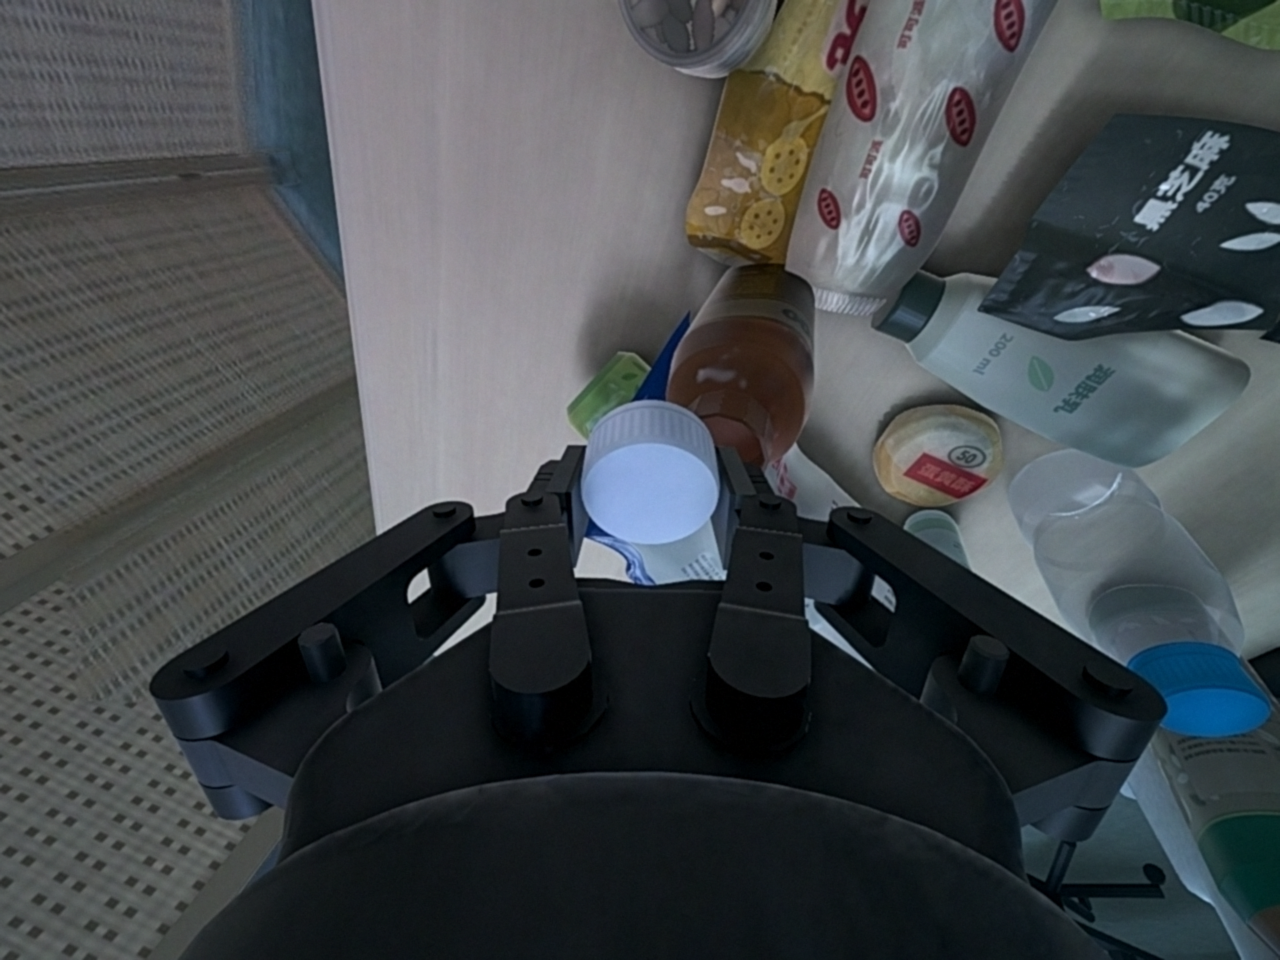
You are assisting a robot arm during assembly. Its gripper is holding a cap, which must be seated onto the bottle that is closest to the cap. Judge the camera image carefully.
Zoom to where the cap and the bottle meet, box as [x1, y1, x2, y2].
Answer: [540, 260, 890, 610]
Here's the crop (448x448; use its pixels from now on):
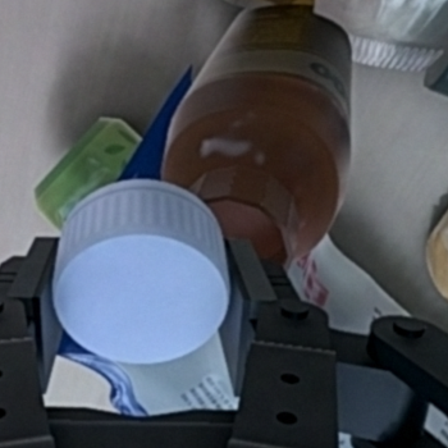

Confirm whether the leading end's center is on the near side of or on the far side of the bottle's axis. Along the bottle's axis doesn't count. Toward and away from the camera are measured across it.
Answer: Near side

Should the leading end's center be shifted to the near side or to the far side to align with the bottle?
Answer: Far side

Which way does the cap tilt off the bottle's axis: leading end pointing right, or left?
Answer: Left

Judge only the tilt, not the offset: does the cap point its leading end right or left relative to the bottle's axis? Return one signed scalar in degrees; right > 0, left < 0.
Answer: -15.8

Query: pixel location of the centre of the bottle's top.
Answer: x=228, y=251

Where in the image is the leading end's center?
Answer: x=141, y=246

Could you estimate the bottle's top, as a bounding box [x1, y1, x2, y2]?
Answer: [167, 195, 293, 302]

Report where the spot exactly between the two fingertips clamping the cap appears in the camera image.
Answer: x=141, y=283

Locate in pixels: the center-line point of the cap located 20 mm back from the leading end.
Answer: x=140, y=302

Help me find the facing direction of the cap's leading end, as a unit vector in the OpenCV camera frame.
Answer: [0.02, -0.64, 0.77]

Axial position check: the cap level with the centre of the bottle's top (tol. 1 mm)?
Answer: No

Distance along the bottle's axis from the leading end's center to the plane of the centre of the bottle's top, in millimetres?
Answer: 17 mm

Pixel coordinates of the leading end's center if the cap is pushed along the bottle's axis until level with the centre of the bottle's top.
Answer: x=158, y=212
